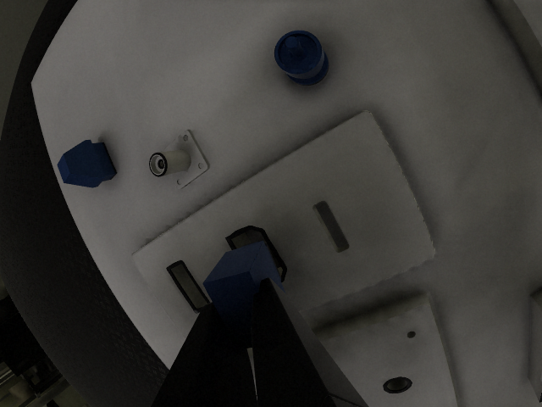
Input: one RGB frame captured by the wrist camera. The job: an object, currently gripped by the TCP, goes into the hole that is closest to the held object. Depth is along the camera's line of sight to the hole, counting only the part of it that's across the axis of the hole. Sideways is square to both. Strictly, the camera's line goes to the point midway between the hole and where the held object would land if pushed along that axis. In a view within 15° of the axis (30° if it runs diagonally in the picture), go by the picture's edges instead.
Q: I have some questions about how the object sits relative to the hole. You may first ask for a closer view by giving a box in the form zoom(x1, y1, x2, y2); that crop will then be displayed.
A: zoom(180, 170, 360, 350)
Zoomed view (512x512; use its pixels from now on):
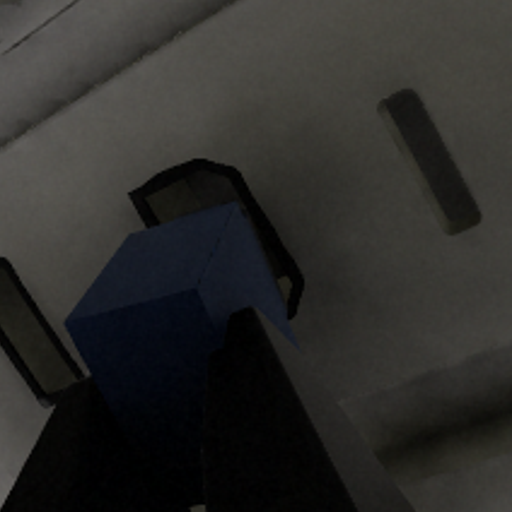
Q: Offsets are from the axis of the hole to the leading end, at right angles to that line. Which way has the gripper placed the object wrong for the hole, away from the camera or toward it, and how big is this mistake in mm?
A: Toward the camera, 2.4 mm.
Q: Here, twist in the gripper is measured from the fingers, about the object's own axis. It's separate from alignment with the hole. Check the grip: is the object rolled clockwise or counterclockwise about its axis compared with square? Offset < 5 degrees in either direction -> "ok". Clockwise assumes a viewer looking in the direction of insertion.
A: Clockwise
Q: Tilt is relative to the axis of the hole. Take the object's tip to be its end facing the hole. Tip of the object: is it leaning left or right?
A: Left.
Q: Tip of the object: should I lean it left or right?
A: Right.
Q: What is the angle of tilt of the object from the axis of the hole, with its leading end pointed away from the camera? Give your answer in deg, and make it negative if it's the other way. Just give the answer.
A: 6
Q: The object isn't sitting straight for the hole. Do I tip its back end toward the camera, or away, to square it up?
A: Away
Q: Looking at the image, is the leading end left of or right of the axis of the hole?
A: Right
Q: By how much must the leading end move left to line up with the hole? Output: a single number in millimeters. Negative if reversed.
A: 2.8
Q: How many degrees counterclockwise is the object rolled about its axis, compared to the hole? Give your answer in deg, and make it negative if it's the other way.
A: -10
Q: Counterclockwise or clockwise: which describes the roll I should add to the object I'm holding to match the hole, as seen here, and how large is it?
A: Counterclockwise, 10°.
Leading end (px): (236, 269)
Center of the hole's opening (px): (221, 250)
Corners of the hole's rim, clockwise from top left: (141, 199), (218, 159), (303, 300), (223, 331)
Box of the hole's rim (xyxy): [141, 159, 303, 331]
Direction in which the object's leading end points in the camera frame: [0.14, -0.23, 0.96]
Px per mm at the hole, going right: 8.3
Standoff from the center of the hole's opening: 5.0 mm
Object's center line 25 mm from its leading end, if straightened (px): (140, 395)
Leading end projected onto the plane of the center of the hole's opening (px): (249, 251)
